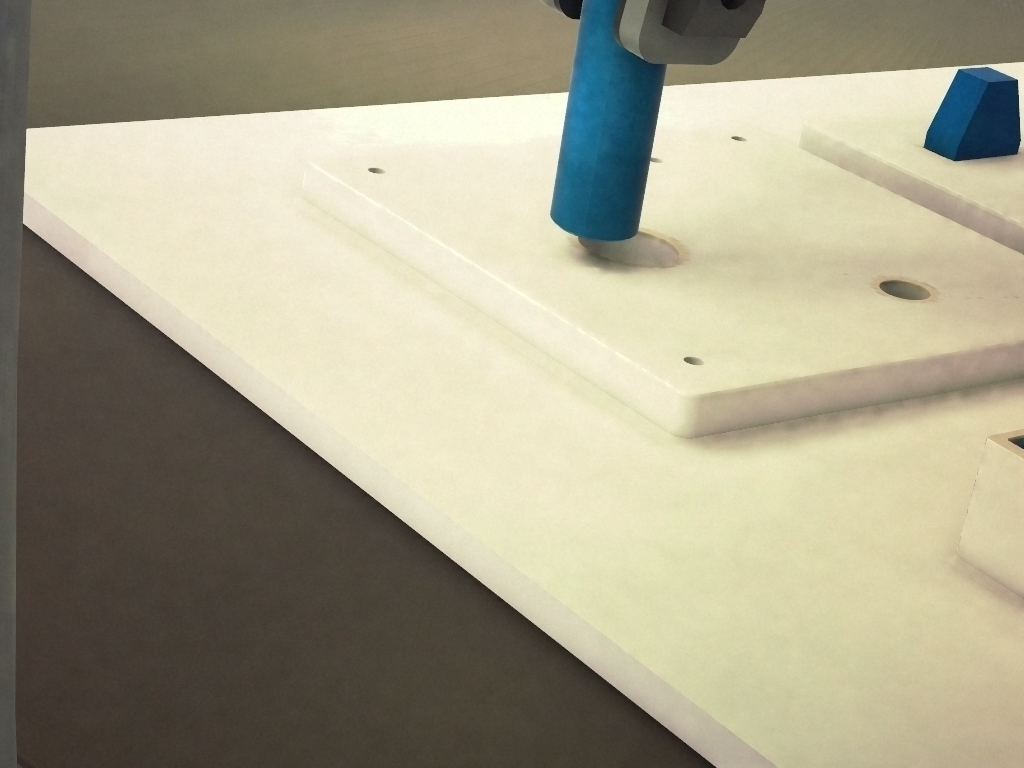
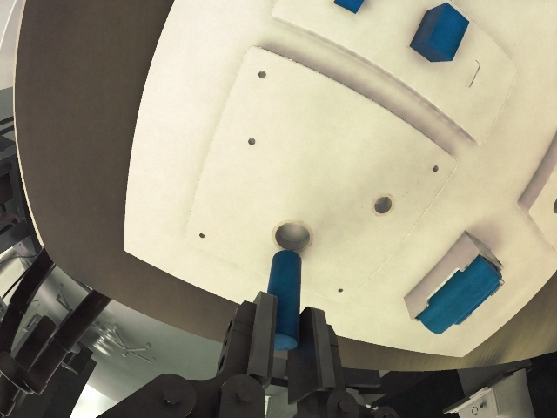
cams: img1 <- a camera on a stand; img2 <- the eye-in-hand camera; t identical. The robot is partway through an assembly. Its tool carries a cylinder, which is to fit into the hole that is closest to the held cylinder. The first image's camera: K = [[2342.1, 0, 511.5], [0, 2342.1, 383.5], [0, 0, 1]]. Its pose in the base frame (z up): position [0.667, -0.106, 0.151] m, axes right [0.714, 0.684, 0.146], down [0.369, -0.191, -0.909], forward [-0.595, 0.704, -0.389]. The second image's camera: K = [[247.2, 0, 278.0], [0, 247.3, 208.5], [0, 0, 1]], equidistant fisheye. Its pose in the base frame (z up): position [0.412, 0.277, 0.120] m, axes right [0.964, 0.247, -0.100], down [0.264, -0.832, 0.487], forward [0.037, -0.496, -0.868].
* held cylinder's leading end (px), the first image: (593, 225)
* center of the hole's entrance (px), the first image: (628, 245)
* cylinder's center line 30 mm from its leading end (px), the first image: (621, 58)
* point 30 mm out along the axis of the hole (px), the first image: (658, 81)
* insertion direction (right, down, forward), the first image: [-0.15, 0.91, 0.39]
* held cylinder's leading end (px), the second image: (287, 260)
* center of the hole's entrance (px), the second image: (292, 237)
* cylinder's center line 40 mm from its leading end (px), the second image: (280, 324)
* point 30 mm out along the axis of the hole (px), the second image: (288, 278)
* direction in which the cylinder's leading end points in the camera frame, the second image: [0.09, -0.51, 0.85]
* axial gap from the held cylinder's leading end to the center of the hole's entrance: 6 mm
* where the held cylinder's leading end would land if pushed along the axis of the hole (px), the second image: (287, 253)
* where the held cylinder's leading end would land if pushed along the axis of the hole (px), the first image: (588, 256)
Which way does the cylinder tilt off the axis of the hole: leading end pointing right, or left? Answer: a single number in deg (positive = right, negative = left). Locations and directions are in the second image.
-1
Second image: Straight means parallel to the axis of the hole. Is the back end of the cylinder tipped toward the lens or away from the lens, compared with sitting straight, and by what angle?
Away from the lens, 2°
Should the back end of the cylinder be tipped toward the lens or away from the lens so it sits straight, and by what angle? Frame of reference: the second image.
Toward the lens, 2°
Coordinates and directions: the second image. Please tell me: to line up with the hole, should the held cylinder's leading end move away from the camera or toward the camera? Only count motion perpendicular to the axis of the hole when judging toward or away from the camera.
toward
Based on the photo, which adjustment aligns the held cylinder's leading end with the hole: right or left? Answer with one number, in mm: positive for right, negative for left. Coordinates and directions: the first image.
7
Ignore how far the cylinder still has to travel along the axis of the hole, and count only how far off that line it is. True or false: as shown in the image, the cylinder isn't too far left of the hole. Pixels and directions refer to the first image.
False
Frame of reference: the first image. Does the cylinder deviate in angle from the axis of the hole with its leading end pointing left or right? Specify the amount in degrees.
0°
